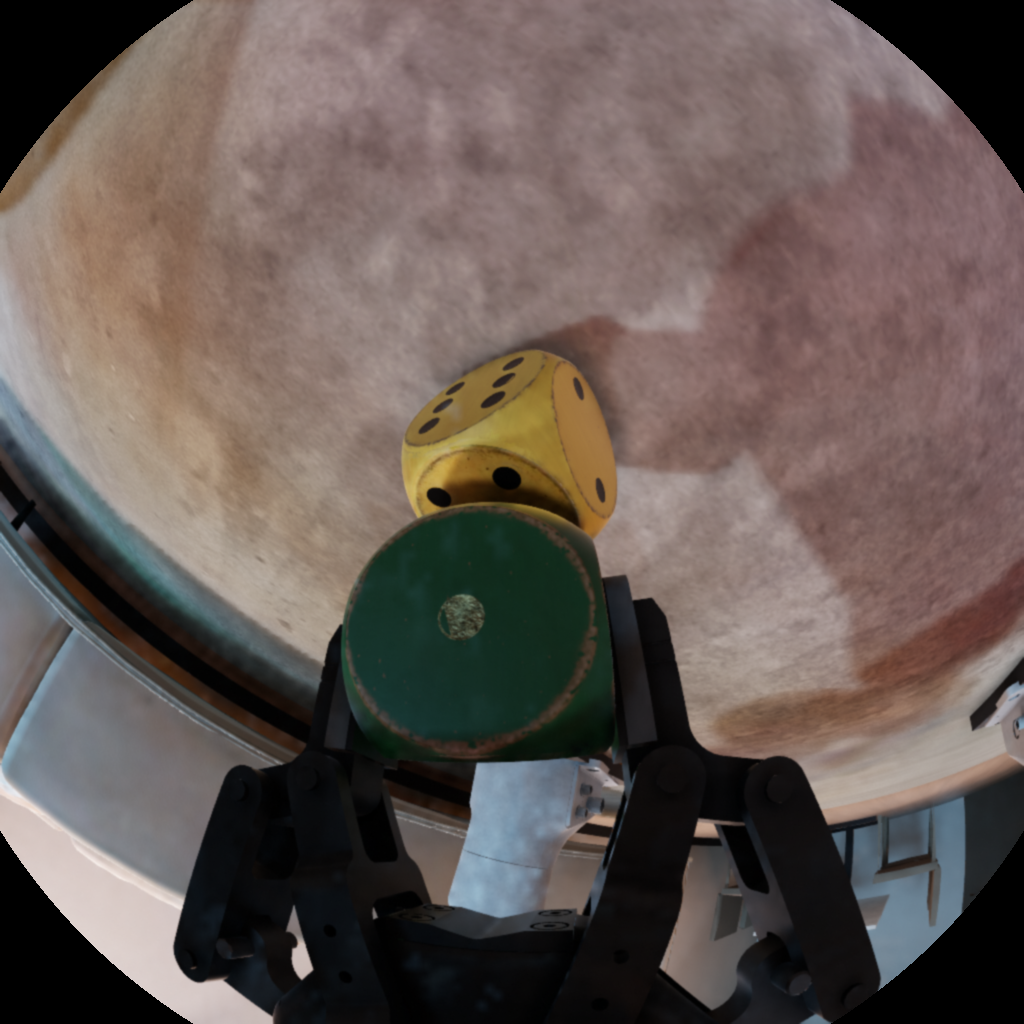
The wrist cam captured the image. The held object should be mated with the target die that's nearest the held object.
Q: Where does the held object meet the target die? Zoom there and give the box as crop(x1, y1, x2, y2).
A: crop(270, 390, 740, 860)
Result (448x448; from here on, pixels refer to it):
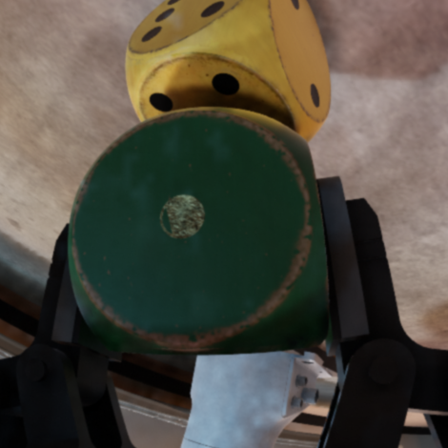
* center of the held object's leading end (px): (209, 156)
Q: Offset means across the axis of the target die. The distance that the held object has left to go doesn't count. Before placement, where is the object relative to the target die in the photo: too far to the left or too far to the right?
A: It's too far to the right.
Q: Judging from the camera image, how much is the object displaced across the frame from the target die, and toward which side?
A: 2.6 mm toward the right
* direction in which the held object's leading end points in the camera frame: [-0.04, -0.84, 0.55]
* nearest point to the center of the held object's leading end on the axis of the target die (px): (201, 148)
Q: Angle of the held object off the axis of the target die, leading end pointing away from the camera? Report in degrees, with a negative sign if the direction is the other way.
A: -7
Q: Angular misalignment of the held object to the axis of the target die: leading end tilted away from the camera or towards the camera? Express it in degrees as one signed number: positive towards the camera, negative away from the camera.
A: 7
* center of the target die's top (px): (211, 121)
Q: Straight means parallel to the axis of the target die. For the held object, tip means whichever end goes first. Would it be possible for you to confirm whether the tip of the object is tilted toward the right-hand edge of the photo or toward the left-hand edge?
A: It is tilted toward the left-hand edge.
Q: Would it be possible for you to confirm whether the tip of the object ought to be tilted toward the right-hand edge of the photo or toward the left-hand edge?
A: It ought to be tilted toward the right-hand edge.
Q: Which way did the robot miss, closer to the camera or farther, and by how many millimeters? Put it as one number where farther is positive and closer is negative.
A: +2.0 mm
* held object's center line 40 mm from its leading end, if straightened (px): (158, 299)
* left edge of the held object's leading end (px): (116, 148)
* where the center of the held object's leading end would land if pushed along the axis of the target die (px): (218, 129)
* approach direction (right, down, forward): [0.24, -0.70, 0.68]
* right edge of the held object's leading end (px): (295, 161)
